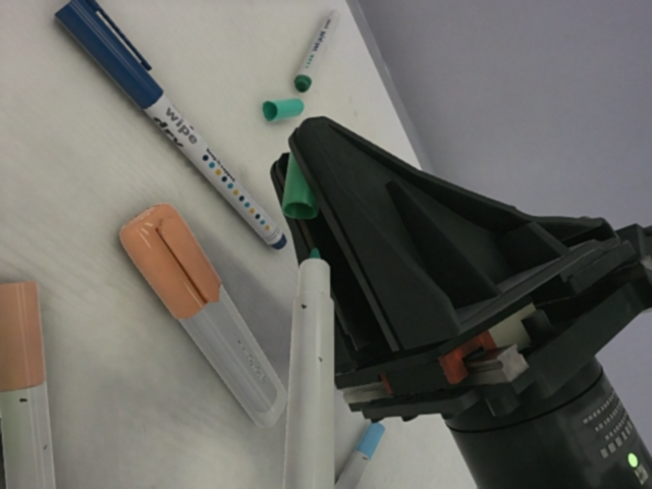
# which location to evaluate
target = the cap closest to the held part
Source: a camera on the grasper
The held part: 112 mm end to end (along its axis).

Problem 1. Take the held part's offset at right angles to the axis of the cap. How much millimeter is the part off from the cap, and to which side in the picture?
6.3 mm to the right
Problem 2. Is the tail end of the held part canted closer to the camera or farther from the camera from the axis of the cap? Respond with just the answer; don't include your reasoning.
closer
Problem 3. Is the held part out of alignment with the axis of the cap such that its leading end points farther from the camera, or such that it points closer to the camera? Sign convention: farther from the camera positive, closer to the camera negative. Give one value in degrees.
7
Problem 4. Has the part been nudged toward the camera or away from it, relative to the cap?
Away from it
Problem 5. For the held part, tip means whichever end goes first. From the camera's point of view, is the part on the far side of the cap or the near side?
The far side
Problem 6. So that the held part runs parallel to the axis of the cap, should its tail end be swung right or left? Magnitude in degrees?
left, 3°
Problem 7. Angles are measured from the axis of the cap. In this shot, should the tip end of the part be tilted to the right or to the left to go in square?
It should be tilted to the right.
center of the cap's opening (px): (299, 210)
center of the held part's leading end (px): (315, 248)
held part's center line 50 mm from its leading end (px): (310, 414)
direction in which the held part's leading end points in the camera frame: [0.01, -0.83, 0.56]
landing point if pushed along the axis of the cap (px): (318, 215)
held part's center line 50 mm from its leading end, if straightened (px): (297, 417)
